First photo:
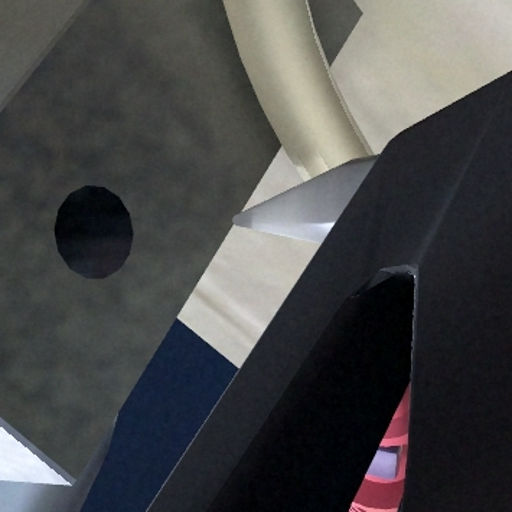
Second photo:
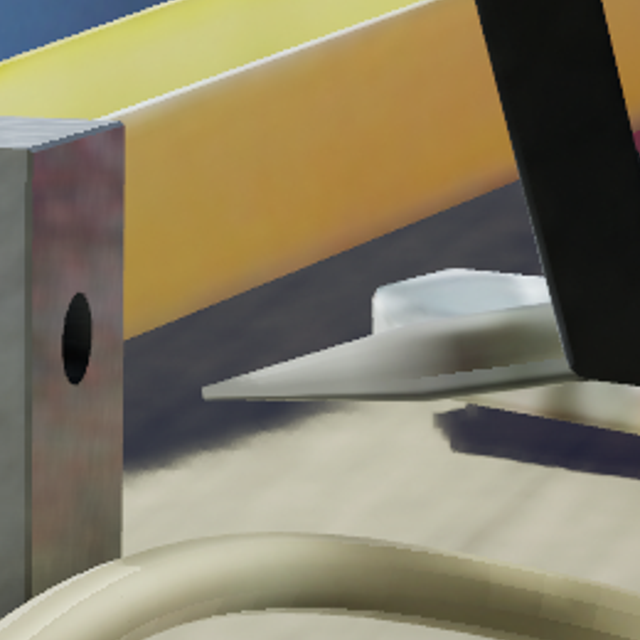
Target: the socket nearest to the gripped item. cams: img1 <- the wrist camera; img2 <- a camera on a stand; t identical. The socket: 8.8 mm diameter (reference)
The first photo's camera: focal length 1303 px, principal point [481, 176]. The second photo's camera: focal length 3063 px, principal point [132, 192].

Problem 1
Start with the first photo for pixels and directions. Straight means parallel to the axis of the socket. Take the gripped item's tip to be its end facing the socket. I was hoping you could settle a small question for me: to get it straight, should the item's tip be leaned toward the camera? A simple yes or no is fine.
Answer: Yes

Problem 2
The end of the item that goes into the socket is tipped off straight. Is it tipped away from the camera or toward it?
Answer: away

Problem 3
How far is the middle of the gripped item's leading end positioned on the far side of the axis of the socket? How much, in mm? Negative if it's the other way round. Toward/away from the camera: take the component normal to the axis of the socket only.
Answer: 5.3

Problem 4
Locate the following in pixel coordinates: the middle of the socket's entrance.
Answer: [94, 232]

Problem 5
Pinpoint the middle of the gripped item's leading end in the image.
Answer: [237, 220]

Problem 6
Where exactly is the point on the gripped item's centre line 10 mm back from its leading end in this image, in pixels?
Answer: [295, 213]

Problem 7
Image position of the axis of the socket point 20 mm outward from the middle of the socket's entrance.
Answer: [245, 215]

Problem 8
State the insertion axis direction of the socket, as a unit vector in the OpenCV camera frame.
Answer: [-0.80, 0.09, 0.59]

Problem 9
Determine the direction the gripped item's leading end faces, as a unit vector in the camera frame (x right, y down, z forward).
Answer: [-0.63, 0.09, 0.77]

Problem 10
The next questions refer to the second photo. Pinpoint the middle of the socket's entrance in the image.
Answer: [77, 338]

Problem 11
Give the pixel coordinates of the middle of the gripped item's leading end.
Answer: [203, 393]

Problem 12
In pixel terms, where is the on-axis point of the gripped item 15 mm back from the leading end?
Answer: [367, 369]

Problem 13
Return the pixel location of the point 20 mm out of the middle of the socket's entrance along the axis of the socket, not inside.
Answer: [286, 351]

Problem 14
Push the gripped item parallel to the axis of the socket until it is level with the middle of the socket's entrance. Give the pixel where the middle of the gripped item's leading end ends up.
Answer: [63, 384]

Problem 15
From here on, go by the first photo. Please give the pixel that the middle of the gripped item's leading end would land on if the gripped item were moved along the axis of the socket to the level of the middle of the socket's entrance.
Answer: [141, 230]

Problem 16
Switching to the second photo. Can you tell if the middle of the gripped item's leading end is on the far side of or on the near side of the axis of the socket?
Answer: Near side

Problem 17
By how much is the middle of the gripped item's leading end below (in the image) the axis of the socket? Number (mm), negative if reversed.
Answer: 4.2

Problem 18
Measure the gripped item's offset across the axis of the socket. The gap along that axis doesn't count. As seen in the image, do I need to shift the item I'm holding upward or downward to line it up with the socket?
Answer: upward
